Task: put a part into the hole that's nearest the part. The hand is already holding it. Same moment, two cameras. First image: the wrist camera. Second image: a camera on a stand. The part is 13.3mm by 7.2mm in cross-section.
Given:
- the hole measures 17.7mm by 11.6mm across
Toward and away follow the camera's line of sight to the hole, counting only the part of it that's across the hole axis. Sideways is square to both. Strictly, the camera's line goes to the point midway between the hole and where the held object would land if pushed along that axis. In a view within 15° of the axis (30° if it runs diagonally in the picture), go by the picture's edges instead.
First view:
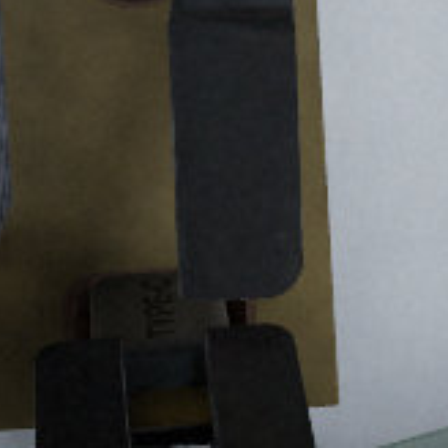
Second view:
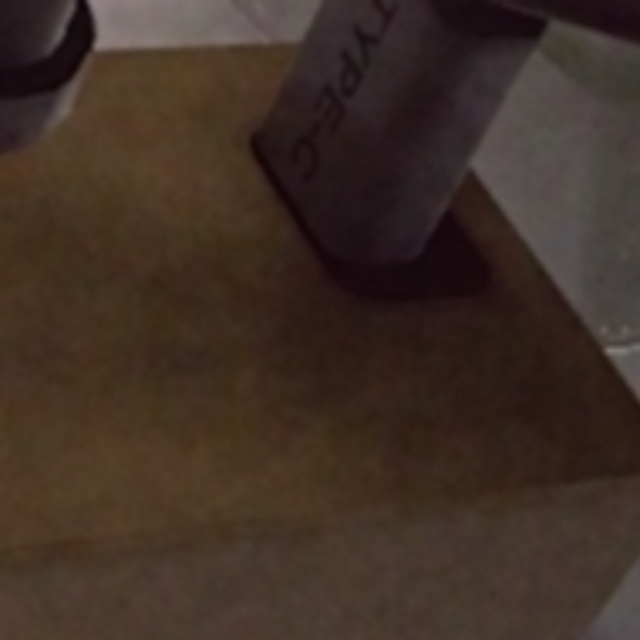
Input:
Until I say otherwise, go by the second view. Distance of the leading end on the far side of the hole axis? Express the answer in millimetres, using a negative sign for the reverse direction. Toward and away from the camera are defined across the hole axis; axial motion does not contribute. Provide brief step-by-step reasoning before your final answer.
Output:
The second view: leading end at (335, 194), hole at (368, 207)
The first view: leading end at (156, 304), hole at (160, 328)
Let g be the gap along the axis, d the offset away from the second view's camera, and s the offset to the right in the second view
s ≈ -2.2 mm
In the second view it looks 0.0 mm out along the axis: 0.84 g + 0.55 d = 0.0
In the first view it looks -0.2 mm across the axis (right is positive): 0.72 d - 0.69 s = -0.2
Solving: g = 1.6 mm, d = -2.4 mm
Final answer: -2.4

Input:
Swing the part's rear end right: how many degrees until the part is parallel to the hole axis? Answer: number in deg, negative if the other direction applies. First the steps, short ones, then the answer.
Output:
Leading end at (335, 194)
10 mm back along its center line: (406, 58)
If it were straight, that would be at (397, 59)
The difference has a component of 7.8 px right
At about 16.93 px/mm, that's 7.8 / 16.93 = 0.5 mm
Its rear end leans asin(0.5 / 10) = 3° that way, so its leading end points left
Final answer: -3

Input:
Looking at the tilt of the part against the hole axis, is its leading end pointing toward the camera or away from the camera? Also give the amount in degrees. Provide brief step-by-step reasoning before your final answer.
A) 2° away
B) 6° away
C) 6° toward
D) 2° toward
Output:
If it were straight, the part would be seen about 57° from end-on
It's seen about 59° from end-on
Its rear end leans 59 - 57 = 2° away from the camera, so its leading end points toward the camera
Final answer: D
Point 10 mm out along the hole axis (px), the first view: (165, 369)
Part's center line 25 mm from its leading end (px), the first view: (171, 432)
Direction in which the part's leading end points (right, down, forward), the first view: [-0.03, -0.21, 0.98]
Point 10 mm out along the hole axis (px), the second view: (430, 76)
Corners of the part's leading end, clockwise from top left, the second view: (244, 127), (339, 129), (430, 263), (332, 264)
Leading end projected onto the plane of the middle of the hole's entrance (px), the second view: (326, 213)
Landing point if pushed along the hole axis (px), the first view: (155, 299)
